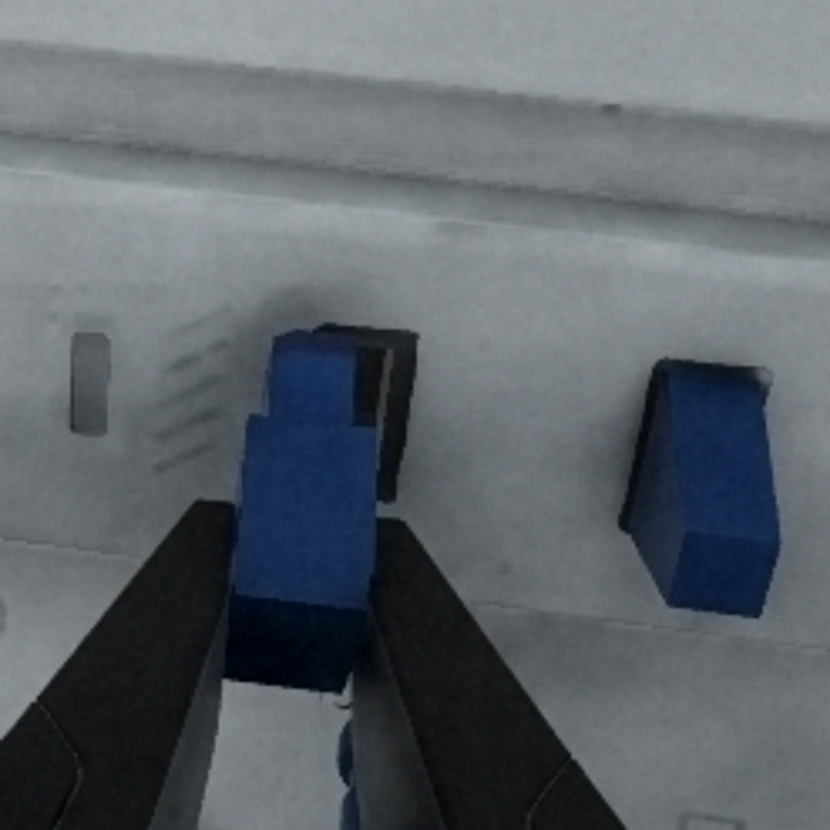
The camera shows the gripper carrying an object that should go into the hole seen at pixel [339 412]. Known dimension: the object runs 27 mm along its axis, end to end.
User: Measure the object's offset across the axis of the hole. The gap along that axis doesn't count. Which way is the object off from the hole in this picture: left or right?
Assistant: left
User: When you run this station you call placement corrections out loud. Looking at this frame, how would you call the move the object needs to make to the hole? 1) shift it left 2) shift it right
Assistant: 2
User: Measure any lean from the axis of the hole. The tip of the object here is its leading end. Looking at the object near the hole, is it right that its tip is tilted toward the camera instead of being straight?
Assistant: Yes
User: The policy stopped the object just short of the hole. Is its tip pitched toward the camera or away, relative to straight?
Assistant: Its tip is pitched toward the camera.
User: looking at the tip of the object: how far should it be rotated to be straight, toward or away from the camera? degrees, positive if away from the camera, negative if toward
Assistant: +23°
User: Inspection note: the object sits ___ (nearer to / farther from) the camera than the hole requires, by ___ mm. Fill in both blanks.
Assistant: Nearer to, 10.5 mm
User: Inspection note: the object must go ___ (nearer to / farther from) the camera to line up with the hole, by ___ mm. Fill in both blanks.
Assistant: Farther from, 10.5 mm
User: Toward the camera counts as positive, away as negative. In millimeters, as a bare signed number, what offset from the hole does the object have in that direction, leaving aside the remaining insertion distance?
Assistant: 10.5
